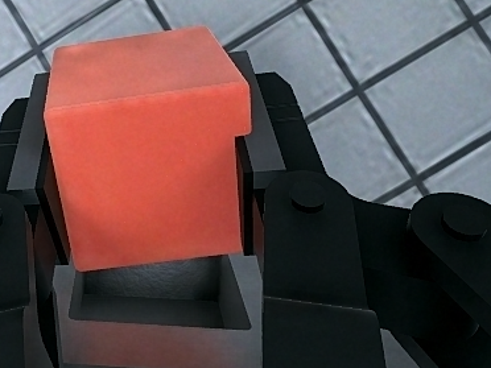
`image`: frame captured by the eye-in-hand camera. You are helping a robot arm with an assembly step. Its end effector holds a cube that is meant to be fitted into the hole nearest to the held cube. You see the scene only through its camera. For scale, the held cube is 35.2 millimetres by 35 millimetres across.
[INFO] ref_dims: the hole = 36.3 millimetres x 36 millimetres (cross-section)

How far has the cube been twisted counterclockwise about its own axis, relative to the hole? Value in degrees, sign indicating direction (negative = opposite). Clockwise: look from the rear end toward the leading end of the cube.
4

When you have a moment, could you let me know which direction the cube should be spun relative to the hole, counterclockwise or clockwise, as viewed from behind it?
Clockwise

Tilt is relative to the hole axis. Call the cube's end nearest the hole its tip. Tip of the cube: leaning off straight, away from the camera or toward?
Away

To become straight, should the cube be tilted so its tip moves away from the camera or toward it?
It should be tilted so its tip moves toward the camera.

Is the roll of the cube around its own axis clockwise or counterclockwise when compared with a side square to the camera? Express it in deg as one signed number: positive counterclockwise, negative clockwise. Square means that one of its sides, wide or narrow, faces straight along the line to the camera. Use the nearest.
2

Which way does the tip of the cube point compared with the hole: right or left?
Right

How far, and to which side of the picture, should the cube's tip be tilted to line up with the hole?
8° to the left

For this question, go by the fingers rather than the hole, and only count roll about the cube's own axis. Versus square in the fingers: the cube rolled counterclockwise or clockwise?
Counterclockwise

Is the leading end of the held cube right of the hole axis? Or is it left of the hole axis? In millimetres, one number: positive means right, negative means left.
-1

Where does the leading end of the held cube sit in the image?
(155, 210)

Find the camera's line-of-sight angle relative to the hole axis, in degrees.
58°

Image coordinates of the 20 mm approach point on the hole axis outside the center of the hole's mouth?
(158, 192)

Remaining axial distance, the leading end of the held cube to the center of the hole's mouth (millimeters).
16 mm

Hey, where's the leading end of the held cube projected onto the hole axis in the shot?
(157, 209)

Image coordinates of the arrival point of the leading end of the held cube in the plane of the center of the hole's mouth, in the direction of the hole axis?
(152, 274)

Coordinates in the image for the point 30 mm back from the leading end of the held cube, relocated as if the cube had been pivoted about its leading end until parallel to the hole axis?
(160, 78)
